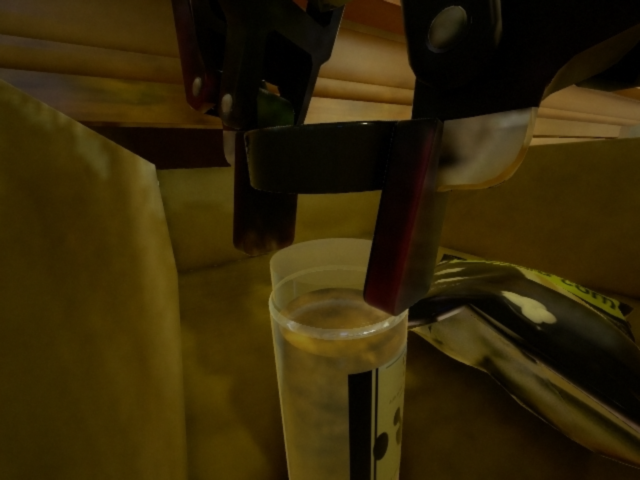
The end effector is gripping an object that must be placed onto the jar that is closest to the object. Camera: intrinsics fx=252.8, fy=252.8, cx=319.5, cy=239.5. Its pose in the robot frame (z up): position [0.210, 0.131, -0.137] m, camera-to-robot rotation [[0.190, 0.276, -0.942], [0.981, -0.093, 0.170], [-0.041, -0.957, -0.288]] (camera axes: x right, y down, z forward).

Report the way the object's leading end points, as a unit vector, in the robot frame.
[-0.07, 0.02, -1.00]
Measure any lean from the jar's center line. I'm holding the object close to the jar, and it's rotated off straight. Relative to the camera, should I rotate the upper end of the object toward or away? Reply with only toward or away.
away
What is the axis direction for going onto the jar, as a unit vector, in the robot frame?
[0.00, 0.00, -1.00]
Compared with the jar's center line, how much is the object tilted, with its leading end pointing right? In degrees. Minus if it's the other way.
0.4
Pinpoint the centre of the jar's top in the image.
(336, 255)
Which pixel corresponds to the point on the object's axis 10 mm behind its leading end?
(333, 138)
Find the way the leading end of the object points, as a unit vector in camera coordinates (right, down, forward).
[0.05, 0.93, 0.36]
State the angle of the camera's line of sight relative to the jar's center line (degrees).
69.7
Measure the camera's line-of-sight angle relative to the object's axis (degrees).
82.5
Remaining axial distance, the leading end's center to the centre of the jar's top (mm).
22.3 mm
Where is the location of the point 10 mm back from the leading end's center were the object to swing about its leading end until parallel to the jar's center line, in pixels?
(333, 138)
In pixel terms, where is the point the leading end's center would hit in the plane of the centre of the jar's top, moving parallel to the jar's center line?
(336, 255)
